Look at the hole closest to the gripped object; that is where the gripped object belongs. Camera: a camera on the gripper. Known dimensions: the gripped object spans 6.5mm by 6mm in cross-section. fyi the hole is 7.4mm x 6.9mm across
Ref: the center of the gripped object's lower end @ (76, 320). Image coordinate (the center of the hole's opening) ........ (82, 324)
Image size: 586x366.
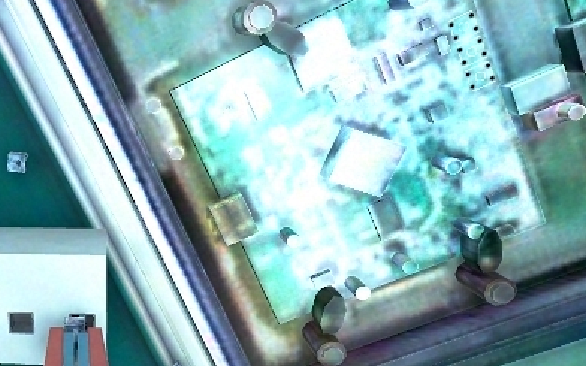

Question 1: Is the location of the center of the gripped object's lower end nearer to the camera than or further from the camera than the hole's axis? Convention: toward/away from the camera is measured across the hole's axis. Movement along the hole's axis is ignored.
nearer
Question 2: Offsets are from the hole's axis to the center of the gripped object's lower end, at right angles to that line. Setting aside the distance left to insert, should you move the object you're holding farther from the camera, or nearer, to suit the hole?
Farther
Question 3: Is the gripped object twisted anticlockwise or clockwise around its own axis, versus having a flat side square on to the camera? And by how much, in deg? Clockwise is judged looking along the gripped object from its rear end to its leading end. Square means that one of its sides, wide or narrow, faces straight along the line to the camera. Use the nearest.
anticlockwise, 7.7 degrees
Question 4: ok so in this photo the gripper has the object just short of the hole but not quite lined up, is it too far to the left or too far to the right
too far to the left
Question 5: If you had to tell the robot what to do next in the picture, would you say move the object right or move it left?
I'd say move it right.
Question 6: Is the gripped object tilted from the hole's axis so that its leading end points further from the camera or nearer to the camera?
nearer
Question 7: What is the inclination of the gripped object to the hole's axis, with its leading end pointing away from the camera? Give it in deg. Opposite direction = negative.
-10.8
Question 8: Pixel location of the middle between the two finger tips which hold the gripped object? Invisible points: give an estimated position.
(75, 359)
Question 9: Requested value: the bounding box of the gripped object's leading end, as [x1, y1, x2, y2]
[65, 313, 87, 327]
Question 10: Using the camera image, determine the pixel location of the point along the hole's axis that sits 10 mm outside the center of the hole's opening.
(80, 342)
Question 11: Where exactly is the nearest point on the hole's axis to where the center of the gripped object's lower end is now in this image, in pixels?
(82, 327)
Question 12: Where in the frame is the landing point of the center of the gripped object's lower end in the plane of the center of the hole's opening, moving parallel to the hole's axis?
(76, 317)
